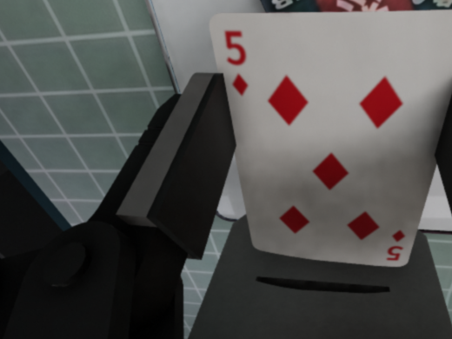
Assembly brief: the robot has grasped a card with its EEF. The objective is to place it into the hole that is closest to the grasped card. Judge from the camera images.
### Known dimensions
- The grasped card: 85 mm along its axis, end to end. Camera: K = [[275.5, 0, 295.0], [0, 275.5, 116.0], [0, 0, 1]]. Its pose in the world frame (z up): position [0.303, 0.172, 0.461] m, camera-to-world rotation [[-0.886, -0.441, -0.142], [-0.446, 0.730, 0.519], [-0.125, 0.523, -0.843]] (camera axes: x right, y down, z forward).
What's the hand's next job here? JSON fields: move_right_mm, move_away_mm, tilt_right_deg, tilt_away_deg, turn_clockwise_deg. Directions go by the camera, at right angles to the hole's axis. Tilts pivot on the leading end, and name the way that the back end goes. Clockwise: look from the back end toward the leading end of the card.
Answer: {"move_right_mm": -3.2, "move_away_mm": 5.2, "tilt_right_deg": -3, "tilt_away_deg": 0, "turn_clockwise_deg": 0}
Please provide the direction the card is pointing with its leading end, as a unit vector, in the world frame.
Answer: [-0.48, 0.88, 0.00]
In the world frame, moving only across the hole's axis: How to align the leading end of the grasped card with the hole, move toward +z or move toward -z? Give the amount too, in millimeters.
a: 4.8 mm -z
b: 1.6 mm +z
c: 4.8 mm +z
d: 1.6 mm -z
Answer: a
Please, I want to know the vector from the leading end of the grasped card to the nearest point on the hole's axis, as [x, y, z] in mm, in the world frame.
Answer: [3.2, 2.0, -4.8]
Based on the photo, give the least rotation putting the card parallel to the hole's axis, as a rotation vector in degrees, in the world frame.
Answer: [0, 0, 3]
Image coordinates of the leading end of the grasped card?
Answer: (326, 259)
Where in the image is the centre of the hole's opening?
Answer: (320, 286)
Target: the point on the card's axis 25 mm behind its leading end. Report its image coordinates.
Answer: (328, 212)
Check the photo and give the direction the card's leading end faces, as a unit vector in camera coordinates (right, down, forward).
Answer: [0.03, 0.85, 0.52]
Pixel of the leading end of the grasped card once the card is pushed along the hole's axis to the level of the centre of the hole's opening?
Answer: (328, 299)
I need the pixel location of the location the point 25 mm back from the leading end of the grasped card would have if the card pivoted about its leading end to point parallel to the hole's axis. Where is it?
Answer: (324, 212)
